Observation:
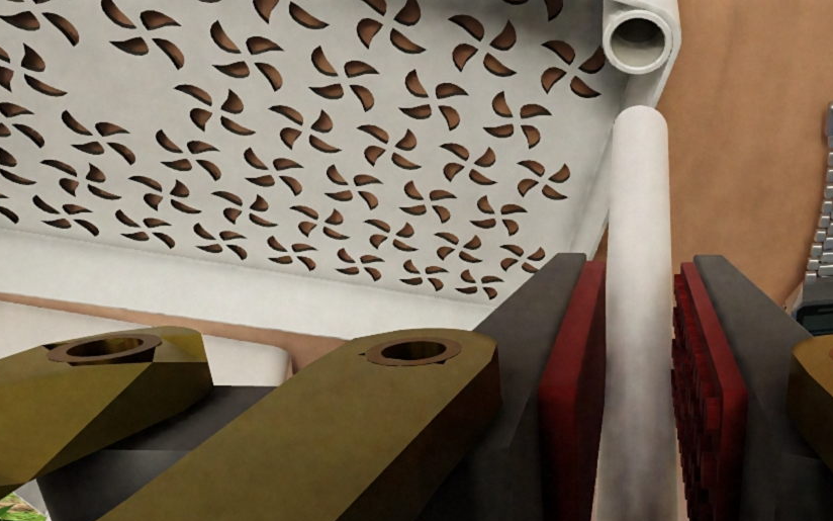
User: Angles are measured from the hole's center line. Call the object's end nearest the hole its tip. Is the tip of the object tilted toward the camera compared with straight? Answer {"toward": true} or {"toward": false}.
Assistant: {"toward": false}

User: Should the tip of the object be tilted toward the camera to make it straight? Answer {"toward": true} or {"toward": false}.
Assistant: {"toward": true}

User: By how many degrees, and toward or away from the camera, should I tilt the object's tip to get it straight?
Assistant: 8.7 degrees, toward the camera.

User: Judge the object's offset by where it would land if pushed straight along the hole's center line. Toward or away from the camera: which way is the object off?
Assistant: Away from the camera

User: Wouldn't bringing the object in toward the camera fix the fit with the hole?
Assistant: Yes
